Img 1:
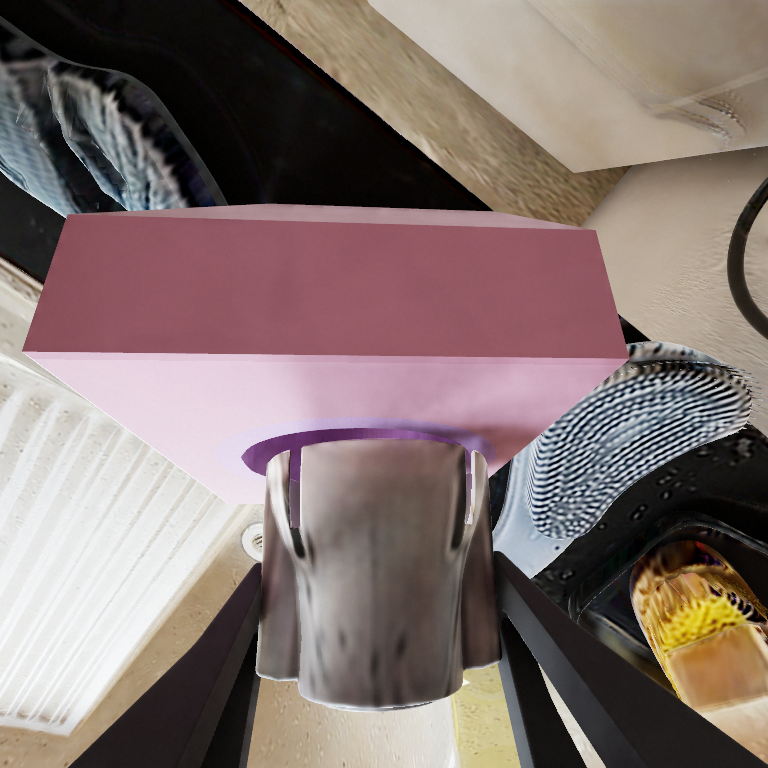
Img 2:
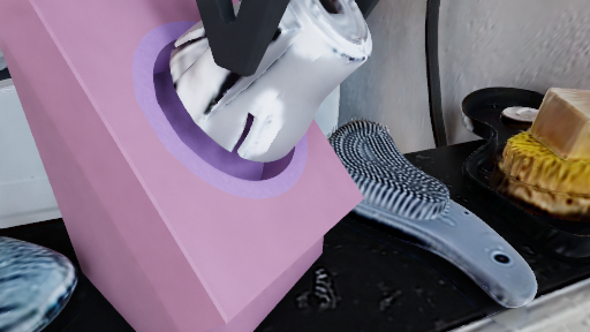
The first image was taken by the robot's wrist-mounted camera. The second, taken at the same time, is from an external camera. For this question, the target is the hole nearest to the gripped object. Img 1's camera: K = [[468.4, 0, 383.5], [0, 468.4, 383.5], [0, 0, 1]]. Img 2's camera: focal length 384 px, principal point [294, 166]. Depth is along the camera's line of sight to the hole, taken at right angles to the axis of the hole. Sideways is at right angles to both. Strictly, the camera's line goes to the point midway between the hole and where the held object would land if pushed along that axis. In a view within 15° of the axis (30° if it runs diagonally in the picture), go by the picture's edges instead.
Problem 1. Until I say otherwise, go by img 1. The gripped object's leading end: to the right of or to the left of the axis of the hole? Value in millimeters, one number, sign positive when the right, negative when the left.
6
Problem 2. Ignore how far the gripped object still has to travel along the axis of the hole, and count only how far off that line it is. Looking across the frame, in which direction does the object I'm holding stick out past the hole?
To the right.
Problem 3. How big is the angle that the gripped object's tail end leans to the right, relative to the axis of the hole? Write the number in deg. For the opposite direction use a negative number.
1
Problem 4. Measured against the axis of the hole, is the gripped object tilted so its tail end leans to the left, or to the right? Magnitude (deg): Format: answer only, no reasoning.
1 degree right
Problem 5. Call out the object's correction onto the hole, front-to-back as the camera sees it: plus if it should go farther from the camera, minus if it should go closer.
+3 mm
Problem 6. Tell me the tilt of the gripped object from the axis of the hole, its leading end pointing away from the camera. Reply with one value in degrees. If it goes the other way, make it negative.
-1
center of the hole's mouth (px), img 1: [358, 465]
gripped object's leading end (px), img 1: [377, 467]
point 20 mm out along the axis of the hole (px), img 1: [358, 533]
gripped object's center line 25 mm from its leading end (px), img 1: [381, 556]
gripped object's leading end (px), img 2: [240, 93]
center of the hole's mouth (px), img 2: [234, 104]
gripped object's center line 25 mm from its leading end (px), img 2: [277, 59]
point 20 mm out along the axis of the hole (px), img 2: [262, 77]
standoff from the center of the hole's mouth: 2 mm
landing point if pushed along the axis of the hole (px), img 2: [239, 95]
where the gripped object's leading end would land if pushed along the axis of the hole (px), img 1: [377, 462]
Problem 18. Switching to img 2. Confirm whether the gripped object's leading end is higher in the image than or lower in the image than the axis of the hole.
higher
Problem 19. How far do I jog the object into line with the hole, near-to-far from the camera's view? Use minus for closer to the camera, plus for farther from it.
-6 mm
